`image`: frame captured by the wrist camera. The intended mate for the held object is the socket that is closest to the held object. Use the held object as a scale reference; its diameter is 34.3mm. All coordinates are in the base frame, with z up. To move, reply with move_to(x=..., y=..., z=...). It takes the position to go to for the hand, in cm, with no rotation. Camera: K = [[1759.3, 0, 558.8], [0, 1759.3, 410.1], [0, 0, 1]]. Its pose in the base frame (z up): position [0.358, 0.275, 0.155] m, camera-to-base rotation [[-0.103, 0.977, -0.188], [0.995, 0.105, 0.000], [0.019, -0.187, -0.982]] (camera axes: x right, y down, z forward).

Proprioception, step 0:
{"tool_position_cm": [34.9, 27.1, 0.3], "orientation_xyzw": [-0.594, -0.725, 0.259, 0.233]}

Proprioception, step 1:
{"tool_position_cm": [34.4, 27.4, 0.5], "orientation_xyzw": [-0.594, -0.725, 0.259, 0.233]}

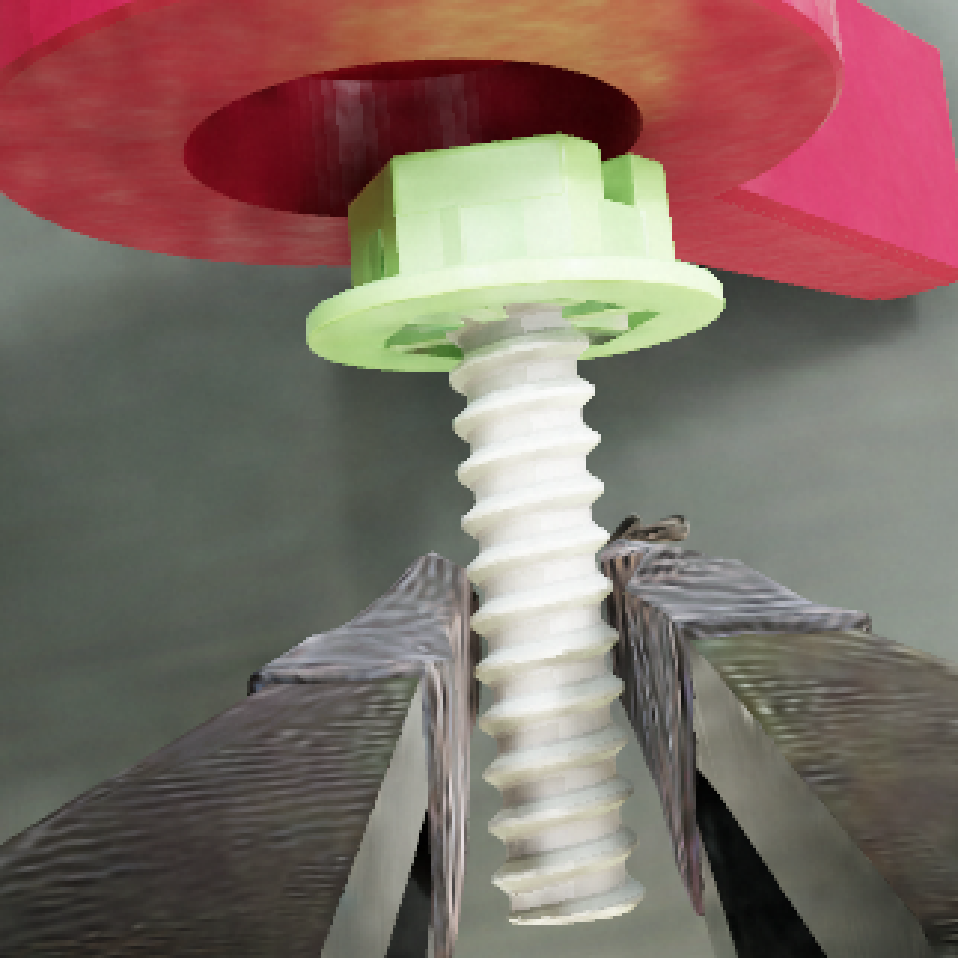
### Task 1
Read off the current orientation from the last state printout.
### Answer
[-0.594, -0.725, 0.259, 0.233]
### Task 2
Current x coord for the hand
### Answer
34.4 cm
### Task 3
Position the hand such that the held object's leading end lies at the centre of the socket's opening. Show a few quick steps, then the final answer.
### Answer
Now at [34.4, 27.4, 0.5]
Move by [-0.1, -0.7, 0.3]
x: 34.4 - 0.1 = 34.3
y: 27.4 - 0.7 = 26.7
z: 0.5 + 0.3 = 0.8
Answer: move_to(x=34.3, y=26.7, z=0.8)
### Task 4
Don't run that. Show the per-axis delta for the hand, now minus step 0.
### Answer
[-0.5, 0.3, 0.2]
